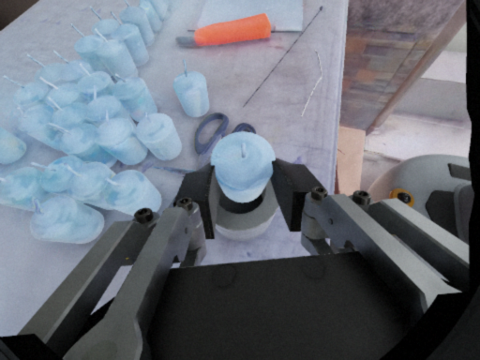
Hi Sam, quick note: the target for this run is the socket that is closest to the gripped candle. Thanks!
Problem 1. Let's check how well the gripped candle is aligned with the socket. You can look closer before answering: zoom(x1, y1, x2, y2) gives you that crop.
zoom(170, 120, 290, 240)
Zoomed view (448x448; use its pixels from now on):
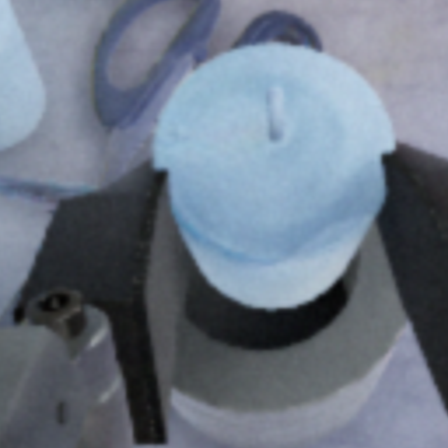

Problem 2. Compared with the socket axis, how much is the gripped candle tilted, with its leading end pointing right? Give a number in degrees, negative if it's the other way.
-1

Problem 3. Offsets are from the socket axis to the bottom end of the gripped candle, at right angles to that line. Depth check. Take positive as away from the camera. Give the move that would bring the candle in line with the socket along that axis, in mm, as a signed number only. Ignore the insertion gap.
-3.3

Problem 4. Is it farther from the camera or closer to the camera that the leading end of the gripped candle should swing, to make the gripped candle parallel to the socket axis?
closer

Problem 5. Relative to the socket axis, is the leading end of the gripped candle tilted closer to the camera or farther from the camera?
farther
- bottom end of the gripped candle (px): x=272, y=232
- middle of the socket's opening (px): x=261, y=254
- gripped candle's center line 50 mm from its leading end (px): x=274, y=115
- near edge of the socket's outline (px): x=267, y=350
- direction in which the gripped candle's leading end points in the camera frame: [0.01, 0.35, 0.94]
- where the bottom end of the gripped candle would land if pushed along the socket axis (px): x=272, y=239
